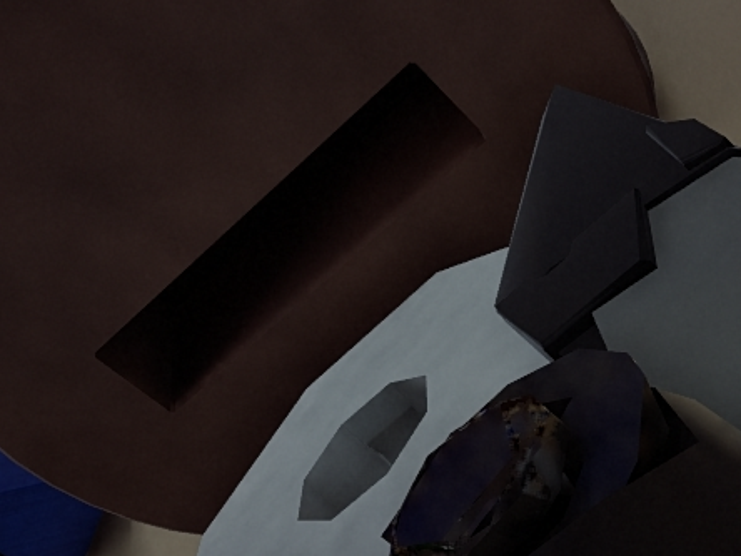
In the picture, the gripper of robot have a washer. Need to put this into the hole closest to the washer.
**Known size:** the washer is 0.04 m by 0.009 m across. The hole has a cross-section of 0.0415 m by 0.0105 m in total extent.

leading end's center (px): [405, 363]
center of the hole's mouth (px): [283, 250]
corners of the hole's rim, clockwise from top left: [92, 355], [412, 60], [488, 138], [172, 413]
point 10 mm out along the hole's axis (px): [291, 307]
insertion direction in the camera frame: [-0.10, -0.50, 0.86]
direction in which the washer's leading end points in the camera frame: [0.07, -0.38, 0.92]

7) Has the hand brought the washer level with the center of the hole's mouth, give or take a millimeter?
no
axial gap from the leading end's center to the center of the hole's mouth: 9.1 mm
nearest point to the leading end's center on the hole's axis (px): [290, 301]
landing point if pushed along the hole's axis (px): [390, 309]

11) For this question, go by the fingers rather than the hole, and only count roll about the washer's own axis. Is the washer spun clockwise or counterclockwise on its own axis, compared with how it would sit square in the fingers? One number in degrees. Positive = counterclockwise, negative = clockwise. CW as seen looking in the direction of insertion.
-3

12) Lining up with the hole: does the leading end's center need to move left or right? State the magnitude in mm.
8.8 mm left

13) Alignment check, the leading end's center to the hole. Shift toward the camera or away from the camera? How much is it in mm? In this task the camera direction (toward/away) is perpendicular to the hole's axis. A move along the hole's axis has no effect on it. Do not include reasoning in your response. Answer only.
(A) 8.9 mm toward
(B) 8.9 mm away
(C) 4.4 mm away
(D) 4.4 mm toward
A

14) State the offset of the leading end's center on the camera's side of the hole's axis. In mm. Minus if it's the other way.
-8.9

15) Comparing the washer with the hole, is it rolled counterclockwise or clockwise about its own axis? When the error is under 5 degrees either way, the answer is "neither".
neither

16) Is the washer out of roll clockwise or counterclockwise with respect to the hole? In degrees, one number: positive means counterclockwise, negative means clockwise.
+2

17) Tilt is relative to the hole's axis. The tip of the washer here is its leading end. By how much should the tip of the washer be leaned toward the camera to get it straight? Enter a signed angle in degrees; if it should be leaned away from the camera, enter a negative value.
10°

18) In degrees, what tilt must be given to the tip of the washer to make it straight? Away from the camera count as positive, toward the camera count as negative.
-10°

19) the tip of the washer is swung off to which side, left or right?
right

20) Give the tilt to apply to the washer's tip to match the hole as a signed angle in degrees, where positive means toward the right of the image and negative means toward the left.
-8°
